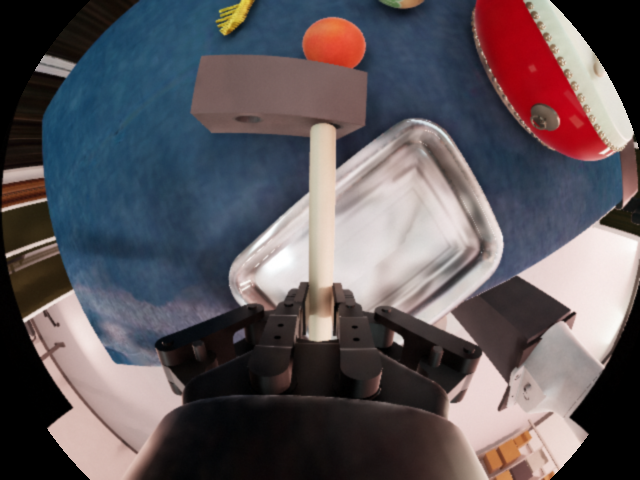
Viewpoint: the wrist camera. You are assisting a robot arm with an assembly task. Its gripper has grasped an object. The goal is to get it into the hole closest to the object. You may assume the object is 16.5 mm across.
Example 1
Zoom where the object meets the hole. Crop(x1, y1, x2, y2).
crop(240, 90, 360, 210)
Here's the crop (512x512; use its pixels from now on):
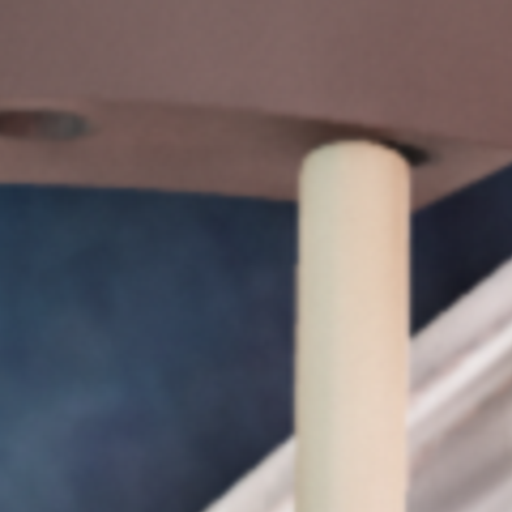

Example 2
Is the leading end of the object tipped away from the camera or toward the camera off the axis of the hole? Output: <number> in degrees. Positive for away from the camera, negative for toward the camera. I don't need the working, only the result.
+5.1

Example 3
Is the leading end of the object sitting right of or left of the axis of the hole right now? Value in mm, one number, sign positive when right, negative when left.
-3.5

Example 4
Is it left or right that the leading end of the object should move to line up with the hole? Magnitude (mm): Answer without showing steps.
right, 3.5 mm

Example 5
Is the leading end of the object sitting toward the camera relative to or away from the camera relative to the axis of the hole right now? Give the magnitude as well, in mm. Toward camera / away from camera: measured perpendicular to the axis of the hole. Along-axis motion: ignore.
Unclear from this view: probably between 19.0 mm toward and 7.0 mm toward. A closer look or another angle would help.

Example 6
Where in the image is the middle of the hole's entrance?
(377, 154)

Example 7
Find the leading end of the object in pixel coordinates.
(354, 152)

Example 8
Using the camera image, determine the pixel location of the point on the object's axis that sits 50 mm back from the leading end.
(350, 472)

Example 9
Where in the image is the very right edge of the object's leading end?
(403, 153)

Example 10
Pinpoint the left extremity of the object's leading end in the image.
(306, 151)

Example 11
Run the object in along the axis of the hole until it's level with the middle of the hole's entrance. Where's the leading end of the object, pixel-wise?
(356, 138)
